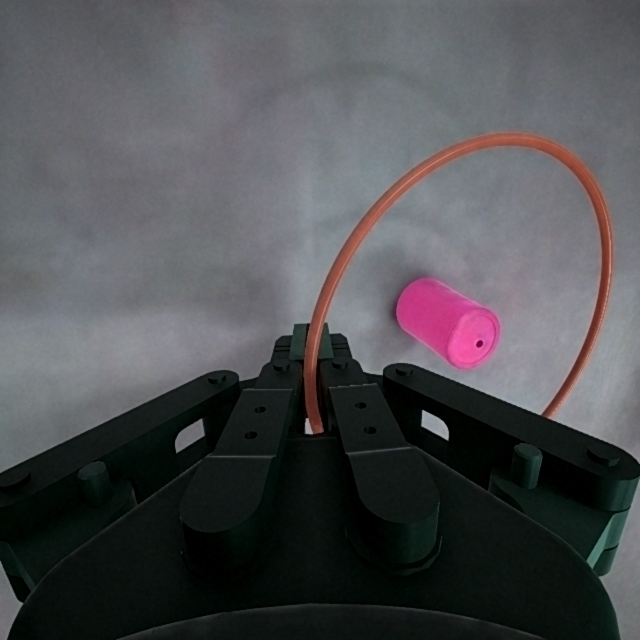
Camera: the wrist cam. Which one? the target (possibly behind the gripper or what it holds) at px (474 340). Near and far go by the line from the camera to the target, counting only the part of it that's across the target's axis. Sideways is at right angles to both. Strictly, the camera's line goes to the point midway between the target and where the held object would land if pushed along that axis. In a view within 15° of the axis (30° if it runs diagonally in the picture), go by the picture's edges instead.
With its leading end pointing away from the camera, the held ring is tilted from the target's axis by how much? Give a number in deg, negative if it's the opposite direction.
-5
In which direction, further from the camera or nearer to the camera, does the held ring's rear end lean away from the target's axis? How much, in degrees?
Further, 5 deg
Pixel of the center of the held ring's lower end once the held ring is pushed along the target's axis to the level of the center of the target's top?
(461, 332)
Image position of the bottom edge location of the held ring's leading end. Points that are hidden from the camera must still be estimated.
(386, 494)
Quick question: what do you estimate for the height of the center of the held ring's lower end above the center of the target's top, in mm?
8.7 mm
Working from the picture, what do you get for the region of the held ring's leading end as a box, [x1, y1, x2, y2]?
[303, 133, 605, 495]
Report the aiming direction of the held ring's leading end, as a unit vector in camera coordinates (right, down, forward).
[-0.40, -0.33, 0.86]
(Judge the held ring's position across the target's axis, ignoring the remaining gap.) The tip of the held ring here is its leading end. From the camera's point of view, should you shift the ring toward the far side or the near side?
The far side
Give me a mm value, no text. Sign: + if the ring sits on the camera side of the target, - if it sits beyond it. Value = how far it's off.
8.2
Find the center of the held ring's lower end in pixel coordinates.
(476, 340)
